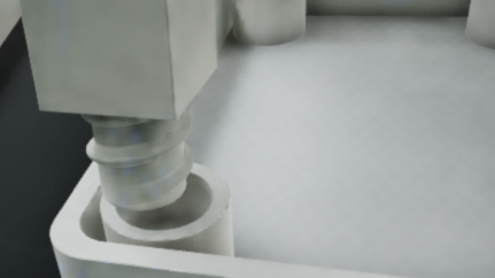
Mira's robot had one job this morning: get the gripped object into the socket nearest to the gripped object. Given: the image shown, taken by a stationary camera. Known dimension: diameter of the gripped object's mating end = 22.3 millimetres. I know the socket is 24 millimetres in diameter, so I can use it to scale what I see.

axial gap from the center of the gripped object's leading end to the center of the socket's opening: 6.1 mm
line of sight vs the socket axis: 53°
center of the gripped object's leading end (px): (144, 190)

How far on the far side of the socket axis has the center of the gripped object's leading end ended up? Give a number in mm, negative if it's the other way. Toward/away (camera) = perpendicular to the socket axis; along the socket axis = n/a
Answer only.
-3.9

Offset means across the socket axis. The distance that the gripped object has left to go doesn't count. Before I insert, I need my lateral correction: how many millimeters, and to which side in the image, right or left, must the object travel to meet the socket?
4.3 mm, right

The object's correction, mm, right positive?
4.3 mm
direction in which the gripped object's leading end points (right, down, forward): [0.08, 0.86, 0.51]
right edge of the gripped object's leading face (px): (186, 185)

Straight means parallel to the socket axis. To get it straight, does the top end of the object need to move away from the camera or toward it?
Toward

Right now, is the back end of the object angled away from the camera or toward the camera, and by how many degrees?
Away from the camera, 6 degrees
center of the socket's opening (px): (163, 198)
